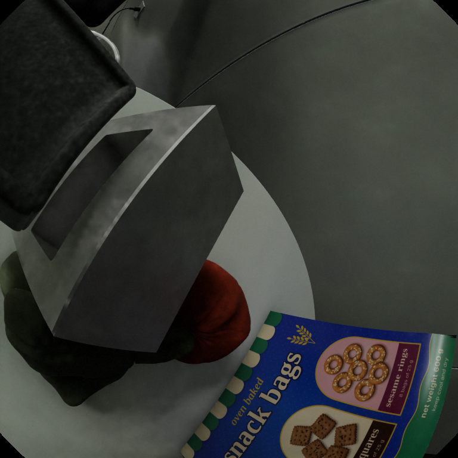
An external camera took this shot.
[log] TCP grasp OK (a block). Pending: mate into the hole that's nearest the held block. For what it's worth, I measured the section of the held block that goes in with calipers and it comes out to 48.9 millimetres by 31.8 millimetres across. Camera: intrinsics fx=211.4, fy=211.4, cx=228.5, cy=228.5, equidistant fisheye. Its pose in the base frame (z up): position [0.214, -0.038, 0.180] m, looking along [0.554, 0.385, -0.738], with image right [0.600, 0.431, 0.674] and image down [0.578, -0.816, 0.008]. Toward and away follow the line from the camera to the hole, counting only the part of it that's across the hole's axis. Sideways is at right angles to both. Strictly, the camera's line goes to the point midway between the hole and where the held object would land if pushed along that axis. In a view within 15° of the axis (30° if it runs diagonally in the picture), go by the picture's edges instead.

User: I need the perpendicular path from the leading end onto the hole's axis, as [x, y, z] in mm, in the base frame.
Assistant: [-4.1, -1.0, -8.7]
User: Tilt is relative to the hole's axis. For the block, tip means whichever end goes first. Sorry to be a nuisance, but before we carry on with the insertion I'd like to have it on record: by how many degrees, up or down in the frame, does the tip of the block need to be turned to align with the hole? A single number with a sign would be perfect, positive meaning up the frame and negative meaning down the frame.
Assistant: -6°
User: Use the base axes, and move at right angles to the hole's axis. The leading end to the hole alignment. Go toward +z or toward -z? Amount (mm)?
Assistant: 8.7 mm -z
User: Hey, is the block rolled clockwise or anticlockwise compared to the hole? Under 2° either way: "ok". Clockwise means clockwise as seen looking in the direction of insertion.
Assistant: anticlockwise
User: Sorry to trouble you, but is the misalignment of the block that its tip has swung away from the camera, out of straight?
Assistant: No
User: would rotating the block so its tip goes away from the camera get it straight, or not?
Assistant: yes
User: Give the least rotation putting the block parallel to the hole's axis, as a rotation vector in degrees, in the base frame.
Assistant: [-1, 13, -3]
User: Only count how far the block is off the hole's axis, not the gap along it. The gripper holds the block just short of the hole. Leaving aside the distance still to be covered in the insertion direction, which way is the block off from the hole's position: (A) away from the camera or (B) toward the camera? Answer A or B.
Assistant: B
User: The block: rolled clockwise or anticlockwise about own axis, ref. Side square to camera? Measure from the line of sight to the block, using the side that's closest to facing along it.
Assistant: anticlockwise
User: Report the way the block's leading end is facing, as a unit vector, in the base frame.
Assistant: [0.98, 0.06, -0.21]
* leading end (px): (73, 159)
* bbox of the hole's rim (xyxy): [30, 128, 154, 263]
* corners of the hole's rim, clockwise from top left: (106, 134), (154, 128), (51, 263), (30, 229)
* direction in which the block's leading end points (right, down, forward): [0.47, 0.52, 0.72]
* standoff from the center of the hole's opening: 10.0 mm
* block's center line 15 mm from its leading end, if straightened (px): (42, 121)
